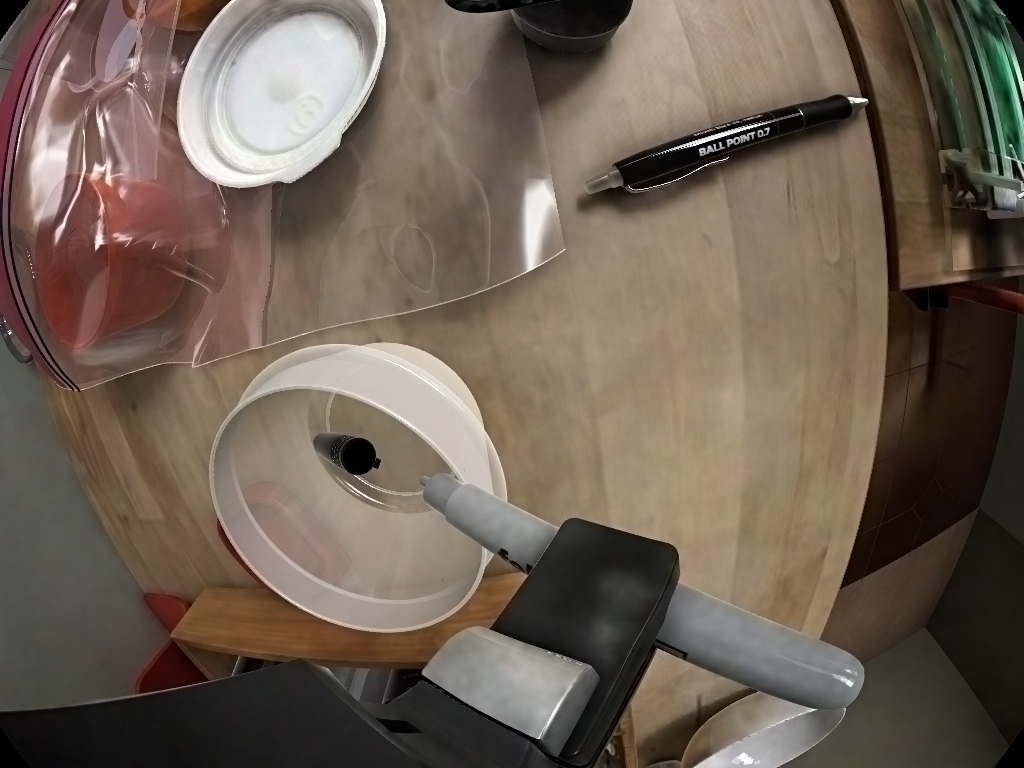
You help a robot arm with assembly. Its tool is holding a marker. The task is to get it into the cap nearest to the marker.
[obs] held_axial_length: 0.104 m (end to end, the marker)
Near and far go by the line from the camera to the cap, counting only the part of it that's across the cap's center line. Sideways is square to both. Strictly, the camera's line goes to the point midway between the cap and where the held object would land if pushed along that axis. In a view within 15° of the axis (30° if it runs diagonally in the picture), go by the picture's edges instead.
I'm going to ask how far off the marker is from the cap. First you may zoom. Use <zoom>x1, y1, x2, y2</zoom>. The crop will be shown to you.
<zoom>320, 320, 540, 540</zoom>
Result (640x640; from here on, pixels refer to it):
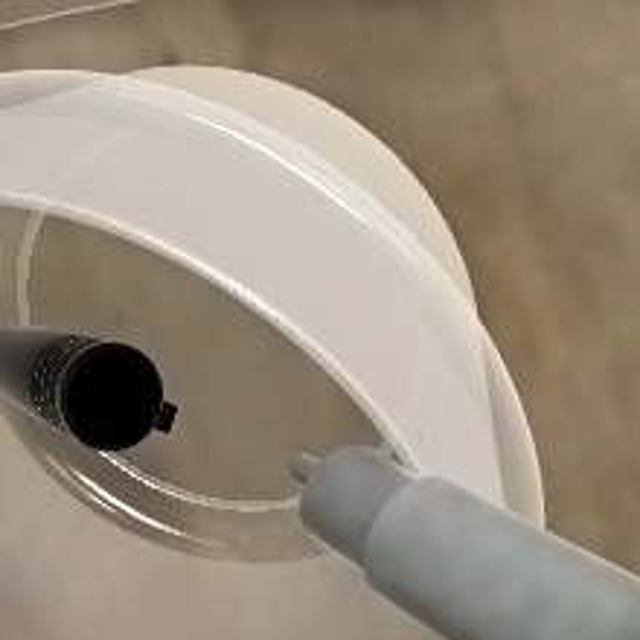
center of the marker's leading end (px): (295, 464)
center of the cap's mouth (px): (113, 398)
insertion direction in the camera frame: [-0.64, 0.03, 0.77]
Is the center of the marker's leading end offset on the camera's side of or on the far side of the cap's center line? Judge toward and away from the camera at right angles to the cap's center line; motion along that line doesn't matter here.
far side
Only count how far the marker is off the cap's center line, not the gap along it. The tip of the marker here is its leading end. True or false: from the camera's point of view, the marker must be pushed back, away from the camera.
False
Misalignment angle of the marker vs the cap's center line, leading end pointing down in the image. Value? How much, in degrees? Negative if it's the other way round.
-9
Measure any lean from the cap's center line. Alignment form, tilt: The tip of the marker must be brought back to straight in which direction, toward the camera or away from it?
The tip must be brought back 12° away from the camera.
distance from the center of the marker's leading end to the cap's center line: 5.1 mm
